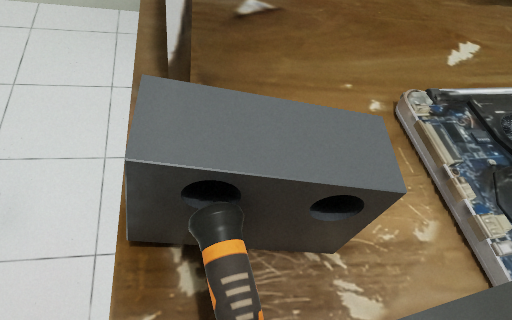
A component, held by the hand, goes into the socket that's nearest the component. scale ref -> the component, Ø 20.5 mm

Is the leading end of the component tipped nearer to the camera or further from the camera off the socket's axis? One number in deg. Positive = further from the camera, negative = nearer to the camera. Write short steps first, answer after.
If it were straight, the component would be seen about 62° from end-on
It's seen about 68° from end-on
Its tail end leans 68 - 62 = 6° further from the camera, so its leading end points nearer to the camera
Final answer: -6
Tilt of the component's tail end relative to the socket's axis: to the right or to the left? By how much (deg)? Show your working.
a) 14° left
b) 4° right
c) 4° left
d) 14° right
Leading end at (212, 205)
30 mm back along its center line: (232, 287)
If it were straight, that would be at (210, 288)
The difference has a component of 22.7 px to the right
At about 3.06 px/mm, that's 22.7 / 3.06 = 7.4 mm
Its tail end leans asin(7.4 / 30) = 14° that way, so its leading end points to the left
Final answer: d
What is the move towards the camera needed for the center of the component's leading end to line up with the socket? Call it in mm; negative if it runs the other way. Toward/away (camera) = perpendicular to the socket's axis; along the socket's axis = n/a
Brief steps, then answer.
Leading end at (212, 205), socket at (211, 196)
Gap along the axis ≈ 1.2 mm
Pushed straight in, it lands at (212, 202)
Its miss has a component of 6.7 px further from the camera
Scale that way ≈ 1.33 px/mm
Offset = 6.7 / 1.33 = 5.0 mm
Final answer: 5.0
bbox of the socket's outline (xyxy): [180, 180, 241, 210]
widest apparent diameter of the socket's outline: 61 px
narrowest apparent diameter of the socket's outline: 30 px
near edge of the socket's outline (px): (211, 180)
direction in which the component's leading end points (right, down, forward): [-0.28, -0.84, 0.46]
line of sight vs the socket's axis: 60°
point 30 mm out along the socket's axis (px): (208, 279)
